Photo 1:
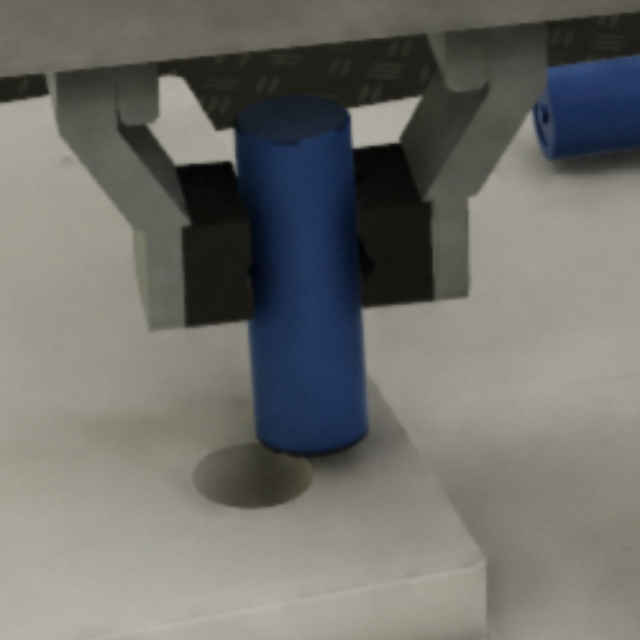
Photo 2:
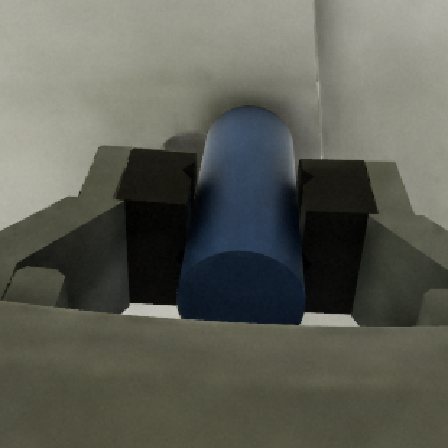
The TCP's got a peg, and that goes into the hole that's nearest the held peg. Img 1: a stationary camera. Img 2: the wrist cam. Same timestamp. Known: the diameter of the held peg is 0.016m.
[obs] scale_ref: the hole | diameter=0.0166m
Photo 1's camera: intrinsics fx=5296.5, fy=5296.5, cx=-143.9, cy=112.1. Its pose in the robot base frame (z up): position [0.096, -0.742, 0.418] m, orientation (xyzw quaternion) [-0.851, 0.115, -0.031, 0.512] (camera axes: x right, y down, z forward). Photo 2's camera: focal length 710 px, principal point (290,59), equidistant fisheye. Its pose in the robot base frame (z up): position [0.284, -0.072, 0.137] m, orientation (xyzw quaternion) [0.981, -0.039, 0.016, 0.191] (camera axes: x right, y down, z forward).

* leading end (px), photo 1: (312,432)
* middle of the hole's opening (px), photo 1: (252,474)
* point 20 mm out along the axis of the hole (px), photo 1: (248,351)
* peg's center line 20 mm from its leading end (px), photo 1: (303,304)
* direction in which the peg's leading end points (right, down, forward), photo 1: [0.09, 0.91, 0.40]
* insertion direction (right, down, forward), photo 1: [0.07, 0.88, 0.47]
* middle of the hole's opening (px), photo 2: (197,170)
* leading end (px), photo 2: (249,145)
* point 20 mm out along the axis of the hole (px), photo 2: (189,232)
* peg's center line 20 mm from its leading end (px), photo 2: (246,197)
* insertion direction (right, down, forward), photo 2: [-0.05, -0.37, 0.93]
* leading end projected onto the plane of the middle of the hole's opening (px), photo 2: (249,141)
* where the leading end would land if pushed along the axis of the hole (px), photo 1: (312,441)
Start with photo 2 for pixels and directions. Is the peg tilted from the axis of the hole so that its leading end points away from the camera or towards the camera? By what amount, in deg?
4° away
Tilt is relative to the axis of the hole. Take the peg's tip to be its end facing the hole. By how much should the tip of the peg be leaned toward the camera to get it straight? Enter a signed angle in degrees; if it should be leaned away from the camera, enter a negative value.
4°
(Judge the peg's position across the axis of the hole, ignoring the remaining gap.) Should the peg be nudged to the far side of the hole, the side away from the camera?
Yes
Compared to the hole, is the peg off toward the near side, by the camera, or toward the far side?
Toward the near side, 7 mm.
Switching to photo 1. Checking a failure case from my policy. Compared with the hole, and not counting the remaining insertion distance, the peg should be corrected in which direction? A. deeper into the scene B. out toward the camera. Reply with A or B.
B
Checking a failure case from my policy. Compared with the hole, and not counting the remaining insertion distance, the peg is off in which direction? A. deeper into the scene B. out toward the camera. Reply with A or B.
A
